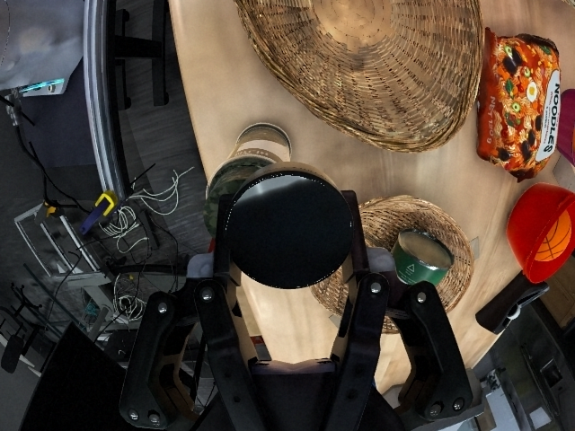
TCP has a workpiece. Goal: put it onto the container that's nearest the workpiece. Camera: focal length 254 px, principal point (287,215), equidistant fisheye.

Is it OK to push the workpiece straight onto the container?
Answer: No. Swing the workpiece's rear end 3° right and 9° away from the camera, pivoting on its leading end. Shift the workpiece 19.3 mm left and 7.0 mm away from the camera. Then push it straight on.

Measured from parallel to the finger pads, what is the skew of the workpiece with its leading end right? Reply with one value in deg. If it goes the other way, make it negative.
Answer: +1

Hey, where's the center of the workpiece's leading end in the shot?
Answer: (288,217)

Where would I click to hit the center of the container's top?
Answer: (245,219)

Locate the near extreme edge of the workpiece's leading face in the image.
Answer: (297,161)

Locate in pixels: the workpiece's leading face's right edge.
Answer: (343,224)

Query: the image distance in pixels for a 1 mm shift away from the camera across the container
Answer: 1.8

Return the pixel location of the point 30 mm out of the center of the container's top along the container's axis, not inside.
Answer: (236,262)

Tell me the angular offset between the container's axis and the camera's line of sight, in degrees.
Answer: 33

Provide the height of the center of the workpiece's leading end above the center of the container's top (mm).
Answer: 5.5

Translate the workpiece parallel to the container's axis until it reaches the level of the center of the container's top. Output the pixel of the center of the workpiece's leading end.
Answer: (288,211)

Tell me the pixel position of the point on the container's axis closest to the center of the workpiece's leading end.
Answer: (244,226)

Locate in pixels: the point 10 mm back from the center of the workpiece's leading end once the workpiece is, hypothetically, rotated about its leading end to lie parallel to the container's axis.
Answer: (289,230)
